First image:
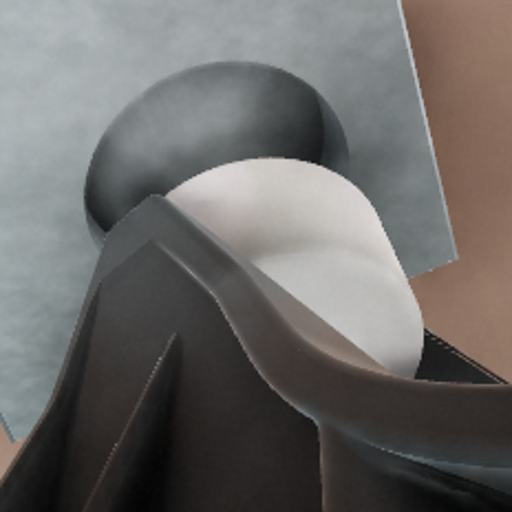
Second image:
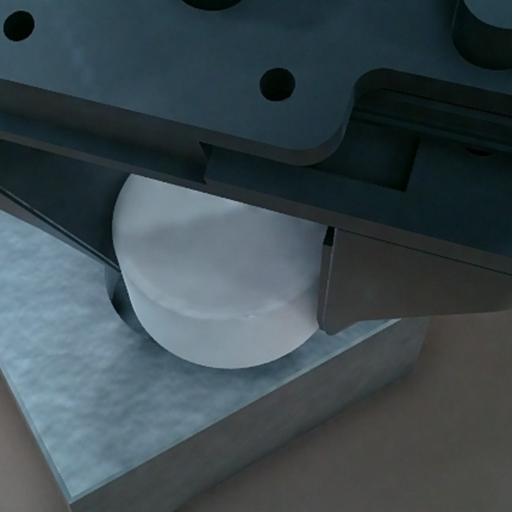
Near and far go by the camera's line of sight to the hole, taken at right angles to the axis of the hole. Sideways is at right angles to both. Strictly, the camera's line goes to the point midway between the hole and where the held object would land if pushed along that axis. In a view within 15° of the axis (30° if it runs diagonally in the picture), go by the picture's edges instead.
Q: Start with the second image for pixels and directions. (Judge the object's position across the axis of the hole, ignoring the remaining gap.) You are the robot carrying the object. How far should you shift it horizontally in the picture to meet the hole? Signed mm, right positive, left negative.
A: -4.9 mm
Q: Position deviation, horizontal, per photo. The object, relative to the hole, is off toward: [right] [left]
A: Right
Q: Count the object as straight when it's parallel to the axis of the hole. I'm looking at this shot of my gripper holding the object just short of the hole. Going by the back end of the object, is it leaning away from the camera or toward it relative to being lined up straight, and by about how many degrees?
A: Toward the camera, 8°
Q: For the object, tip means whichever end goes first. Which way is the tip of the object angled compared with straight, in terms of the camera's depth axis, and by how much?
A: Away from the camera, 8°
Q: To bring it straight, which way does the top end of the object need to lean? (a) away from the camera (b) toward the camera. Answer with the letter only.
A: a
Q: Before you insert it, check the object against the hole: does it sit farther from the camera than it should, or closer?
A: Closer
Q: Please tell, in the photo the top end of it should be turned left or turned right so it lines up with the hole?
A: right
